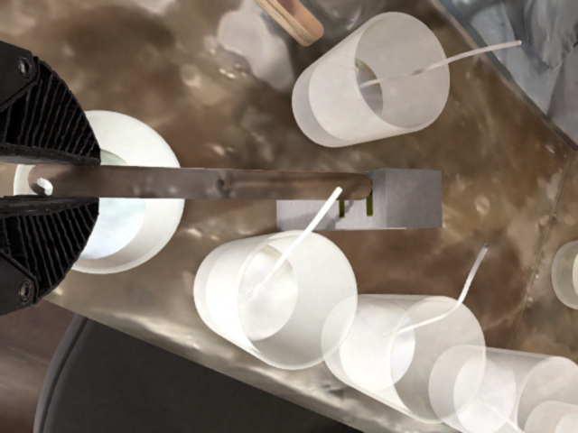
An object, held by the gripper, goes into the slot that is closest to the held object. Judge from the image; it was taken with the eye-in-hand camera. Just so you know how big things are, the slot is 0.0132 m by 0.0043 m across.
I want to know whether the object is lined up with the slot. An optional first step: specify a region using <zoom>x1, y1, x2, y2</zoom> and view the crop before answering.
<zoom>290, 120, 410, 240</zoom>
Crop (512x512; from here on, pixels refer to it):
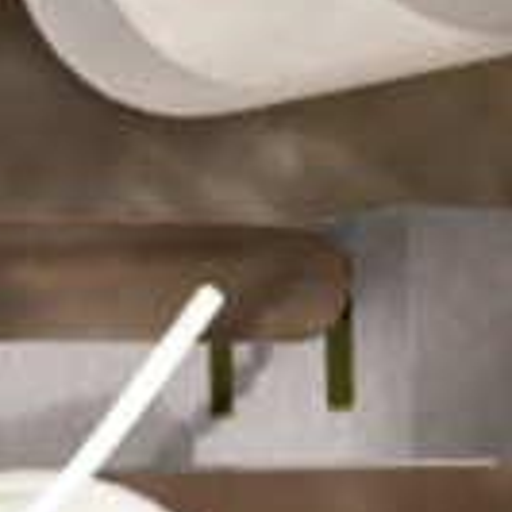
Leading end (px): [346, 284]
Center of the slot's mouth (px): [338, 333]
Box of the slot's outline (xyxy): [324, 261, 352, 404]
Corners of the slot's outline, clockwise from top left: [324, 265], [350, 261], [352, 402], [327, 404]
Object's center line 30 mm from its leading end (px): [46, 278]
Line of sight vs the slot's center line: 57°
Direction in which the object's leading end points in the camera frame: [0.93, 0.00, 0.36]
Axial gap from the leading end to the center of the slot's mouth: 1 mm
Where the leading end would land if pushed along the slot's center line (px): [359, 285]
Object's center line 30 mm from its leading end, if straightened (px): [56, 275]

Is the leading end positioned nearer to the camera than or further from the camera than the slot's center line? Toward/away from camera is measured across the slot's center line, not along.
Nearer

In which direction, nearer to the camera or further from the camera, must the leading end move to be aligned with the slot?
Further

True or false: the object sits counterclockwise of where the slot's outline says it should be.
False.

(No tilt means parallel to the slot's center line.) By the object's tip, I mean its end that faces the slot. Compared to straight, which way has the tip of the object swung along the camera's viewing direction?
Toward the camera

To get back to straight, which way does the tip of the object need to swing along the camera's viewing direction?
Away from the camera

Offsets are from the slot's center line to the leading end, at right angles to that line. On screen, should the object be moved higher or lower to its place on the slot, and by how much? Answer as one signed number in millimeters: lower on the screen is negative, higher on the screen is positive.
-5 mm

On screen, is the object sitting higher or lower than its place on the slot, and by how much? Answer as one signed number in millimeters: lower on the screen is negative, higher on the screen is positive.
+5 mm
